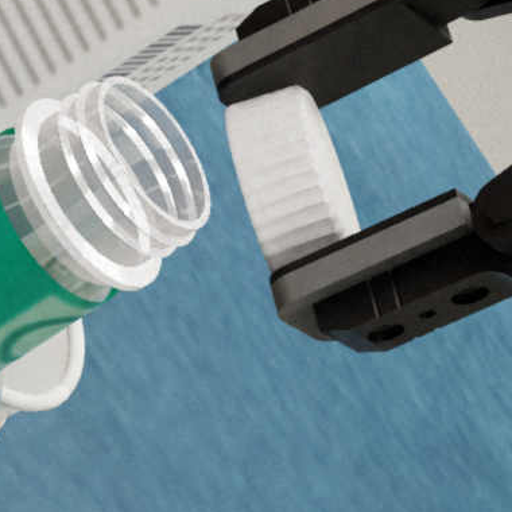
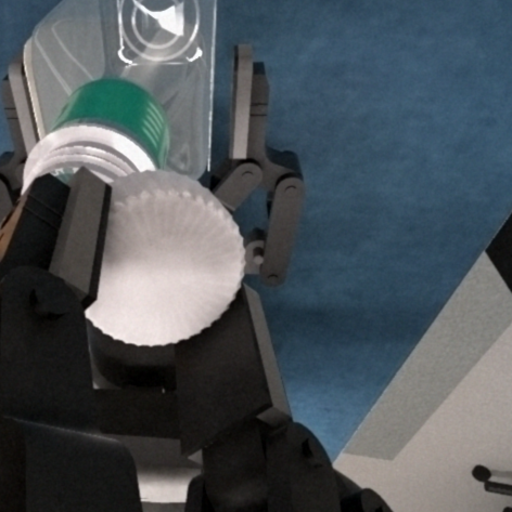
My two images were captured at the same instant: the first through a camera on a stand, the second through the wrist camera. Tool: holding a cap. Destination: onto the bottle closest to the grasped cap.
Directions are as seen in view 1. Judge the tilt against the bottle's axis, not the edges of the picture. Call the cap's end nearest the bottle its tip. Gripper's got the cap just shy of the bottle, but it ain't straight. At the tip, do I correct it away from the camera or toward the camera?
Away
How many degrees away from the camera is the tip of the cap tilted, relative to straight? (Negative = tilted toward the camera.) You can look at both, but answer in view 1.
-16°
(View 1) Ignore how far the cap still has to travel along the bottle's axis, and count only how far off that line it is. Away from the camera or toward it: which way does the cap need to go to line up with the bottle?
toward
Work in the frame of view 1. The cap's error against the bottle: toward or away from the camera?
Away
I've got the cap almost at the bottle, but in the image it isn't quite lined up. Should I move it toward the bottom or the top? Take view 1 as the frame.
top
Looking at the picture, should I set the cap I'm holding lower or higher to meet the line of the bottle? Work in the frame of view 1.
higher
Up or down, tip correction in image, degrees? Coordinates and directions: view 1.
Down 14°
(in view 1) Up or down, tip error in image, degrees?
Up 14°
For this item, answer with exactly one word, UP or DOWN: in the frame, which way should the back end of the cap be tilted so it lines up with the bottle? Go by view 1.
UP
